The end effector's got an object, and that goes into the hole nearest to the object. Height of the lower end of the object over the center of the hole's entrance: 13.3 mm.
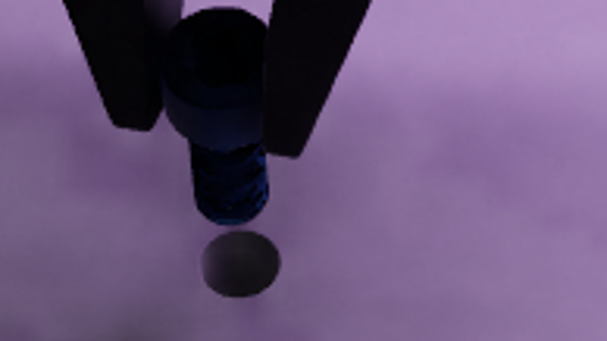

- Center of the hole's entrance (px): [239, 263]
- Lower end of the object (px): [231, 196]
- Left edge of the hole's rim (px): [199, 267]
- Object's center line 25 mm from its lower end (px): [223, 76]
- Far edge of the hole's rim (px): [236, 230]
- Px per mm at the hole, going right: 8.8
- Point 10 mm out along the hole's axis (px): [234, 213]
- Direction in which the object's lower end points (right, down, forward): [0.00, 0.52, 0.86]
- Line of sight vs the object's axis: 29.7°
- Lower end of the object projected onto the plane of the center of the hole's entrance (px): [238, 263]
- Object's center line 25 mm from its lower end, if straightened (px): [217, 57]

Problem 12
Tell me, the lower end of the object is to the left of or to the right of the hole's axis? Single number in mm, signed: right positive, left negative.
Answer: -0.1

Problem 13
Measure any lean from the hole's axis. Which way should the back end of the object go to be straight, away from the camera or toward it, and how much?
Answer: Away from the camera, 5.5 degrees.

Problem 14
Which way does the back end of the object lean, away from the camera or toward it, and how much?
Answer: Toward the camera, 5.5 degrees.
